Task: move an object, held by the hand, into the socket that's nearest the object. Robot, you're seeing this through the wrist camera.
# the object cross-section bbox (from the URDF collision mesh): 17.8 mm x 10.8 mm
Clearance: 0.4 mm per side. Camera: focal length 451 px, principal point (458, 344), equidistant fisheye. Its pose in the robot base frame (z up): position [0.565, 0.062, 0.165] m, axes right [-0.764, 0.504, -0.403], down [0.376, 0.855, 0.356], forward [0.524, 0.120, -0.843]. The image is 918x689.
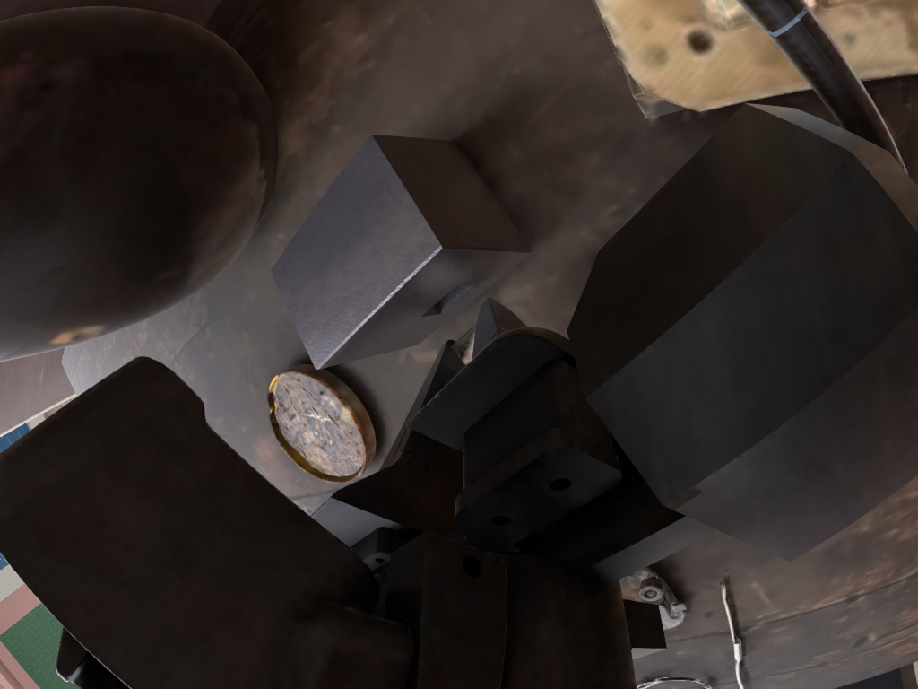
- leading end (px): (474, 327)
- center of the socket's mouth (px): (447, 301)
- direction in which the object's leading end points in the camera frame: [-0.61, -0.78, 0.12]
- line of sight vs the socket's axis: 74 degrees
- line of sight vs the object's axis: 82 degrees
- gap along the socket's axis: 13.5 mm
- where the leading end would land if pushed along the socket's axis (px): (454, 294)
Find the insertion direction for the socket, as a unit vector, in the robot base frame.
[0.15, -0.96, -0.25]
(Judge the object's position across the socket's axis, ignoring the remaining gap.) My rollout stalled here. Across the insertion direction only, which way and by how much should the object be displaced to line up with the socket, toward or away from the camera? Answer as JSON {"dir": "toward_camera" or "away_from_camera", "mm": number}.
{"dir": "away_from_camera", "mm": 2.3}
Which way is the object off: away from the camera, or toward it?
toward
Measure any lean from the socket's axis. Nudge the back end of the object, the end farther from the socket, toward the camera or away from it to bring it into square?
Toward the camera
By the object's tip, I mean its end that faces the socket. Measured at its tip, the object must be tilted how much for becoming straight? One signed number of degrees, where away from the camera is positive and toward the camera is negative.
+3°
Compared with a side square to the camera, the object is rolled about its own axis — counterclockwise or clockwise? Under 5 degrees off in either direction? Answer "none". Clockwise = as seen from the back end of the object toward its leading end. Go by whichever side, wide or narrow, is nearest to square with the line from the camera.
counterclockwise
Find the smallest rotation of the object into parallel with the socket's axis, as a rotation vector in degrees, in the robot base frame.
[7, 2, -5]
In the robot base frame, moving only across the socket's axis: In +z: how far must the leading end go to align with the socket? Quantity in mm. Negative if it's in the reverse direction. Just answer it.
-0.2
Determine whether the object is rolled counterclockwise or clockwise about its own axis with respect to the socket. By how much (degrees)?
clockwise, 10 degrees
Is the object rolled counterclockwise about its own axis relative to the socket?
no
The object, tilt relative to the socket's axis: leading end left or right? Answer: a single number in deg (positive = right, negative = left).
-8
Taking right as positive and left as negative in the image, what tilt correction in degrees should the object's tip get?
8°
